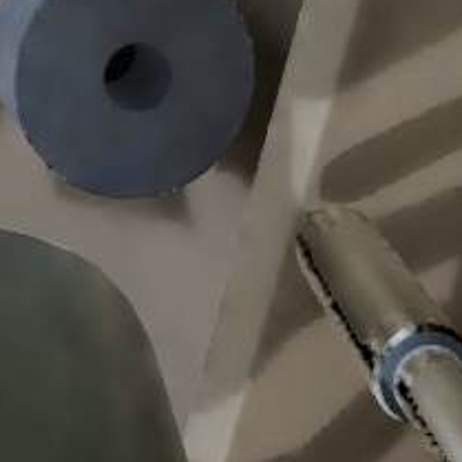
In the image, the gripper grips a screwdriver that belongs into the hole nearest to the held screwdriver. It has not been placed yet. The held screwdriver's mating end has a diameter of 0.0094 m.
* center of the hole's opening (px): (137, 77)
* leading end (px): (314, 213)
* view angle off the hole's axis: 15.4°
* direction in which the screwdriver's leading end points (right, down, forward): [-0.19, -0.10, 0.98]
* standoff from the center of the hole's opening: 0.1003 m
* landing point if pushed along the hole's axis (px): (136, 76)
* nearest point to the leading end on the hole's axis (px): (316, 214)
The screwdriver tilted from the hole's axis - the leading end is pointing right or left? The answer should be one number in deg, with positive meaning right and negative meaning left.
6.4
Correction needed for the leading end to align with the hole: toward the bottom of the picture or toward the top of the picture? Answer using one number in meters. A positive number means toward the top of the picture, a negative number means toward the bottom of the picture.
-0.0001
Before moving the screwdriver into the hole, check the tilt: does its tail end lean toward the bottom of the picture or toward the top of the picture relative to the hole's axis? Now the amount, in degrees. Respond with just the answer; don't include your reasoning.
down, 3.4°
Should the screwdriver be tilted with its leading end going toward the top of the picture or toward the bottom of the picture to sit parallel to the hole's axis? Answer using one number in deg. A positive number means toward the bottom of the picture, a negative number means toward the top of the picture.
3.4
